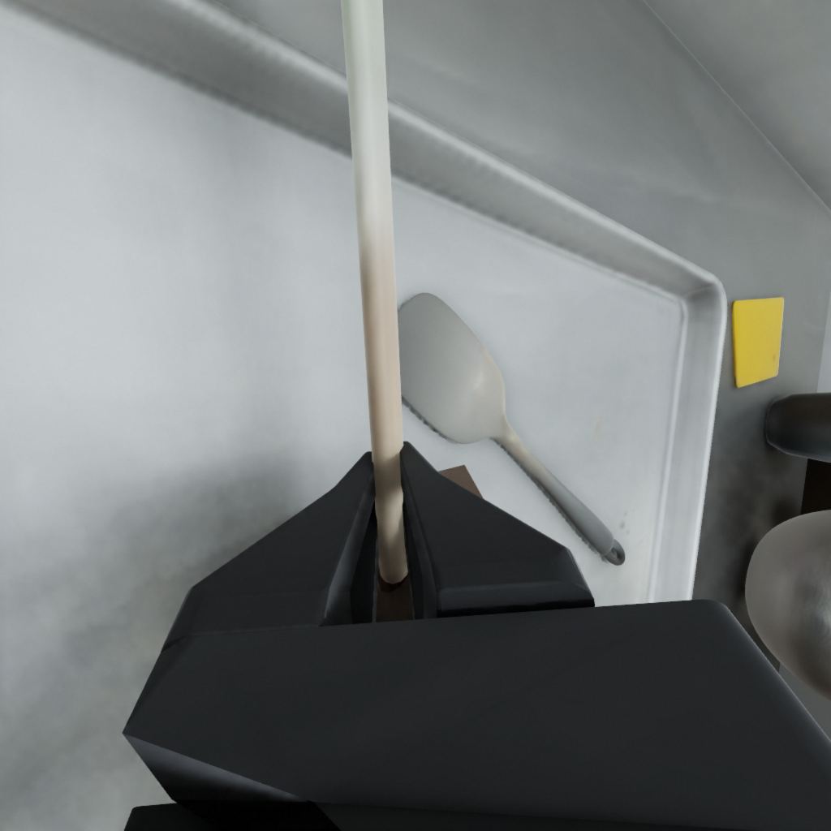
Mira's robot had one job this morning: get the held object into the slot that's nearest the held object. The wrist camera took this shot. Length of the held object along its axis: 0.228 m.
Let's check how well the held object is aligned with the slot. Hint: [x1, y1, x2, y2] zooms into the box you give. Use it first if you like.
[150, 290, 580, 720]
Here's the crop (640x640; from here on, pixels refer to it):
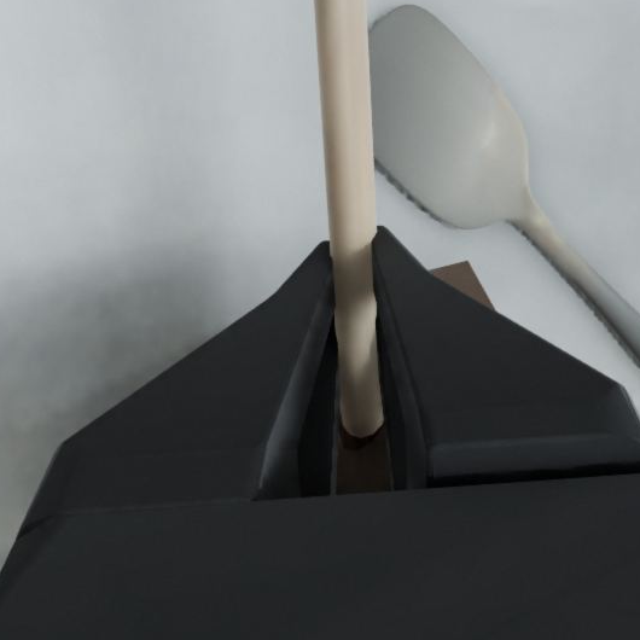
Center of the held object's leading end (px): (363, 418)
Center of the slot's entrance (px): (361, 408)
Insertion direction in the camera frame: [0.23, 0.94, 0.25]
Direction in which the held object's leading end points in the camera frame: [0.04, 0.97, 0.25]
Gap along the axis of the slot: 1 mm
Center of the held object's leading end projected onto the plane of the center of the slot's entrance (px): (365, 422)
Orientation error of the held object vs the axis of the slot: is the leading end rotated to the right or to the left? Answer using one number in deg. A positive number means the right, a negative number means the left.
-11
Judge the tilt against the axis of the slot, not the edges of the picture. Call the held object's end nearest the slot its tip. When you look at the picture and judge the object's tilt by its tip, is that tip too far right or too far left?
The tip is too far left.
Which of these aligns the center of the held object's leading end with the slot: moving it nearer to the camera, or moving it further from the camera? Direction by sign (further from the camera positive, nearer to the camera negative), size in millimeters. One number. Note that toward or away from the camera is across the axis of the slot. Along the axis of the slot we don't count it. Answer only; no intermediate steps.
5
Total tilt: 11 degrees
